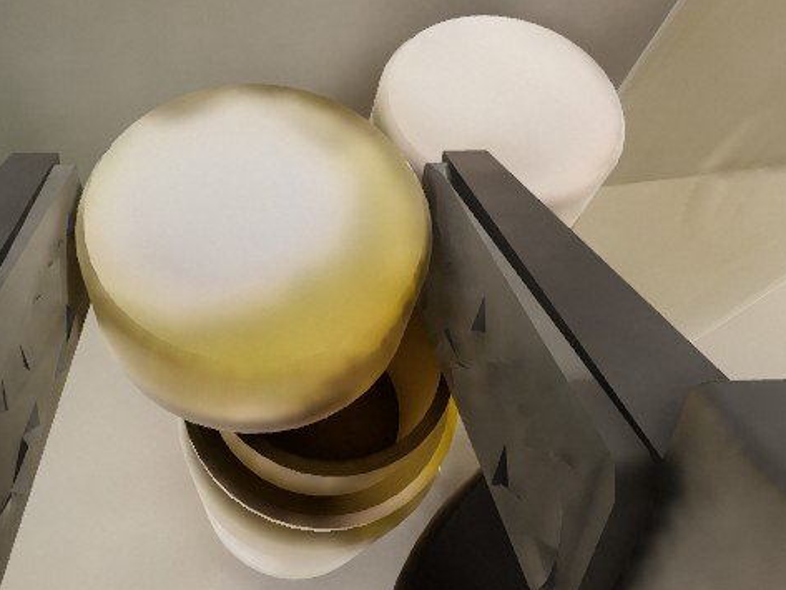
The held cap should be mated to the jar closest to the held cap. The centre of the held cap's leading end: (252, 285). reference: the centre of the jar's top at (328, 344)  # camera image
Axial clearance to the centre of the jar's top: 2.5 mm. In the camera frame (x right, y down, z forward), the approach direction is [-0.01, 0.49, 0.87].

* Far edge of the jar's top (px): (337, 234)
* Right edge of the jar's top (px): (457, 361)
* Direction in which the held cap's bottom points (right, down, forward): [-0.03, 0.55, 0.84]
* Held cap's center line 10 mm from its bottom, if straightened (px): (252, 238)
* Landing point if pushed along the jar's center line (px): (252, 295)

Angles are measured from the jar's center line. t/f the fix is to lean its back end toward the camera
true

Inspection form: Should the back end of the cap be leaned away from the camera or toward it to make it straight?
The back end should be leaned 3.7° toward the camera.

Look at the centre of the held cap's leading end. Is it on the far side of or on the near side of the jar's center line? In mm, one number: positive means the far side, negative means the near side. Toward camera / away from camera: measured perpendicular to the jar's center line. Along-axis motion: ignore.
4.4

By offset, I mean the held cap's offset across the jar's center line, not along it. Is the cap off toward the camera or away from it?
away
